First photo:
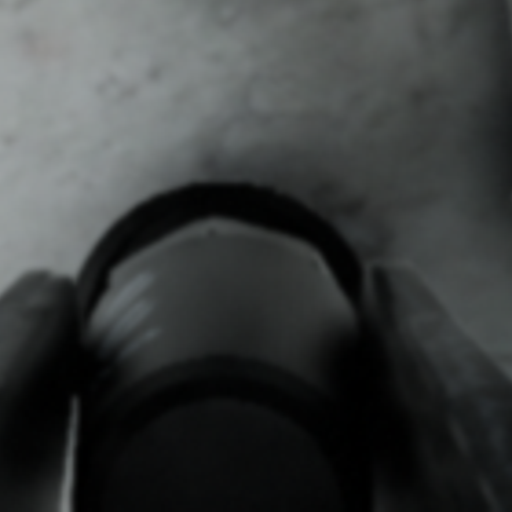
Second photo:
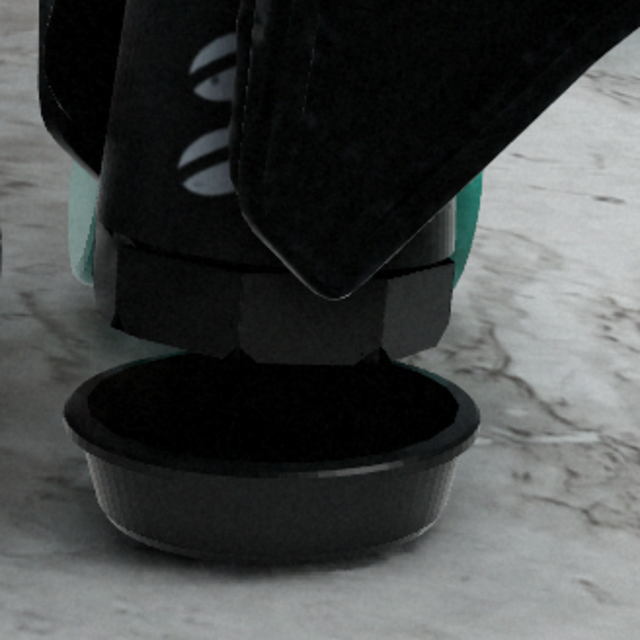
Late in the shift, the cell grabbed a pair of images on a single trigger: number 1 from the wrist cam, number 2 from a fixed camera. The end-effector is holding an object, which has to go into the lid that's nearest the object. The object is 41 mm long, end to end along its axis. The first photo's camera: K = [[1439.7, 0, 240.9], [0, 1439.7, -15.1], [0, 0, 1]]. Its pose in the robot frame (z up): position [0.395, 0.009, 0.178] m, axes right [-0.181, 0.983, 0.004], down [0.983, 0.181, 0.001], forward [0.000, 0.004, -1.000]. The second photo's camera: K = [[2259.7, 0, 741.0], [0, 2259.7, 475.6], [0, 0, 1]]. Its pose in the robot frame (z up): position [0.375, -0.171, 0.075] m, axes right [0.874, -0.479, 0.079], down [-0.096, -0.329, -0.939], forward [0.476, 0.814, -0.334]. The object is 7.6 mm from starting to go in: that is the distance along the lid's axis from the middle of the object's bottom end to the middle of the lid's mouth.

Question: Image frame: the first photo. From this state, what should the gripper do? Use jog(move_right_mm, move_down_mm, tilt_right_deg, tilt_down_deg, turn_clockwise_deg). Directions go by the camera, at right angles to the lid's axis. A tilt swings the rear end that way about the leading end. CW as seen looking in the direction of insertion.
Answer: jog(-0.3, 0.5, 0, -5, 0)
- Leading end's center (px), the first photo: [225, 350]
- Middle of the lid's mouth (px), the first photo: [222, 338]
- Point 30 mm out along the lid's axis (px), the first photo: [219, 416]
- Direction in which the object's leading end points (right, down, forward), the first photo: [-0.01, -0.08, 1.00]
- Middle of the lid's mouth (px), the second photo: [275, 402]
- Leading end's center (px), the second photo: [269, 319]
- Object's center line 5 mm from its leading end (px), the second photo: [273, 264]
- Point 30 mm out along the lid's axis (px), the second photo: [279, 66]
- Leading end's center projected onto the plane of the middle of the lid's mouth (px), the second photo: [268, 402]
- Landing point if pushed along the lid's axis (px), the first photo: [225, 333]

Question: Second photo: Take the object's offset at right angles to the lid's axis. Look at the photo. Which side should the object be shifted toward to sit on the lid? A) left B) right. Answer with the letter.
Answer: B

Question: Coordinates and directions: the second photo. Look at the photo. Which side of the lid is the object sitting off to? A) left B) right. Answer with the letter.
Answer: A
